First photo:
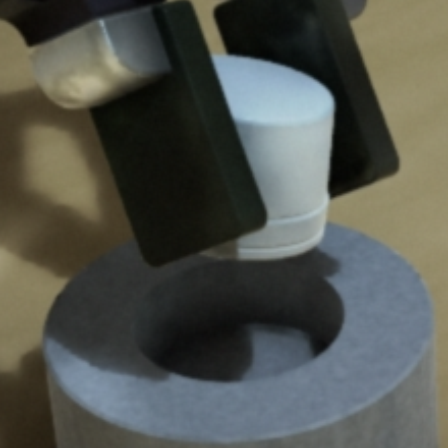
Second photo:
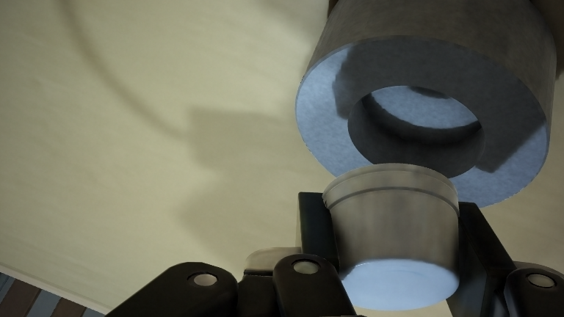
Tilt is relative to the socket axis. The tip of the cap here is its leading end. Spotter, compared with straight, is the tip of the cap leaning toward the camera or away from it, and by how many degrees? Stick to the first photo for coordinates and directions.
Toward the camera, 9°

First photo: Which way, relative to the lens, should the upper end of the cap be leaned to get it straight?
Toward the lens

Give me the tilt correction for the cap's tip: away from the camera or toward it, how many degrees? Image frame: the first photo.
Away from the camera, 9°

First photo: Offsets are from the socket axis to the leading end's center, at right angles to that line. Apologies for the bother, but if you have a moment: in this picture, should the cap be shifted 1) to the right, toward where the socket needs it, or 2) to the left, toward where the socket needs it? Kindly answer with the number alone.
1

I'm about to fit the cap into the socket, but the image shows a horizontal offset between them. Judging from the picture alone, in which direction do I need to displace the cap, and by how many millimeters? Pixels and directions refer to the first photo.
Right, 1 mm.

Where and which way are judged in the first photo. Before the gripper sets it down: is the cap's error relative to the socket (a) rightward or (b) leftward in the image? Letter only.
b

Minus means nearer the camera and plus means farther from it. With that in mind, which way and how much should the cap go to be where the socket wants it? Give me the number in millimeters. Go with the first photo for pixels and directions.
+2 mm

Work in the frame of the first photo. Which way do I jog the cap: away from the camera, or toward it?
away

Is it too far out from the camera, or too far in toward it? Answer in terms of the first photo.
Too far in toward the camera, 2 mm.

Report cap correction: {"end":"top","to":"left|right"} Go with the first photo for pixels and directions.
{"end":"top","to":"left"}

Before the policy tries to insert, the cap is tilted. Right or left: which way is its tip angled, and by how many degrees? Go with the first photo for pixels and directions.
Left, 13 degrees

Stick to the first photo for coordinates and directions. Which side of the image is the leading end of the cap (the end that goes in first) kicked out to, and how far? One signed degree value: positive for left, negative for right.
13°
